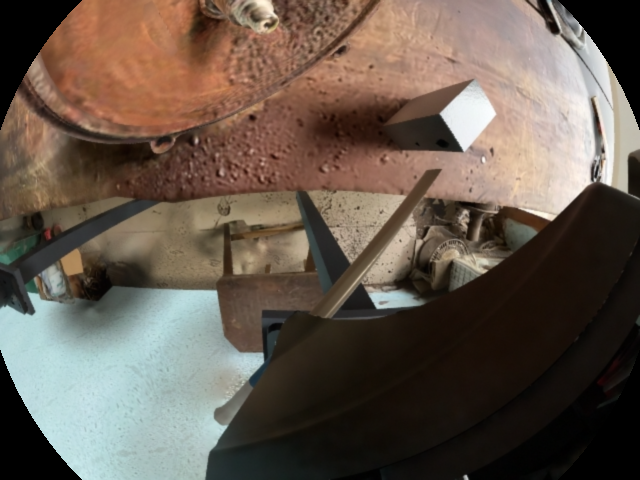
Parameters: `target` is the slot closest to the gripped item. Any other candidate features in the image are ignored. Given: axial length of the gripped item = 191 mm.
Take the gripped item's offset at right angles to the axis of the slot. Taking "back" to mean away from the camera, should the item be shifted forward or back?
back
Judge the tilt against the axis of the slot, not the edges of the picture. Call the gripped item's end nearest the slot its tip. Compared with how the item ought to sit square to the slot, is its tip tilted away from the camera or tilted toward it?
Away from the camera
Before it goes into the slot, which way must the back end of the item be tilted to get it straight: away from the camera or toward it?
The back end must be tilted 11° away from the camera.
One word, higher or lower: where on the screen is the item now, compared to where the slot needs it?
lower
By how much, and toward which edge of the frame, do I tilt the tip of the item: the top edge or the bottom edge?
6° toward the bottom edge
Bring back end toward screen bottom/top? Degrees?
Toward screen top, 6°
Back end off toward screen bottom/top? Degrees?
Toward screen bottom, 6°
